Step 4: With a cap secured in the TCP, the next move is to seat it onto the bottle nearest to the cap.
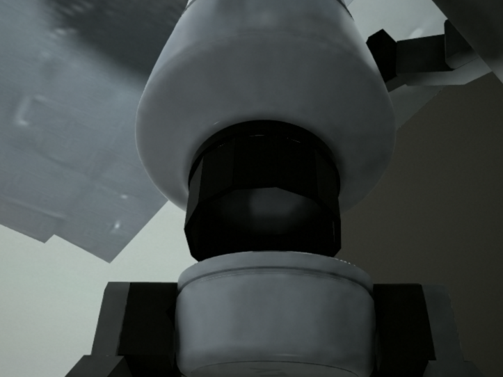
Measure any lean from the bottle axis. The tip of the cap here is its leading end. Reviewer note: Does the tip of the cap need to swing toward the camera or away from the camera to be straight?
The tip needs to swing 19° away from the camera.

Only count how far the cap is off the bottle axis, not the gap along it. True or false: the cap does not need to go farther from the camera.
True

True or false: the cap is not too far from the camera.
False
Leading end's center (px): (274, 284)
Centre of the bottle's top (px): (263, 238)
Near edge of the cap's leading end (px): (275, 249)
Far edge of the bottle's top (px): (263, 286)
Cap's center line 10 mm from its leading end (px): (274, 332)
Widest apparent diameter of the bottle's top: 155 px
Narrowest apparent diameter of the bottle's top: 102 px
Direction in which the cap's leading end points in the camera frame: [0.03, -0.88, 0.47]
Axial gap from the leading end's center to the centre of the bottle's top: 0.0103 m
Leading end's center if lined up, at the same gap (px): (262, 276)
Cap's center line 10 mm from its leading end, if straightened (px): (274, 326)
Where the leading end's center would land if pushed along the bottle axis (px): (274, 246)
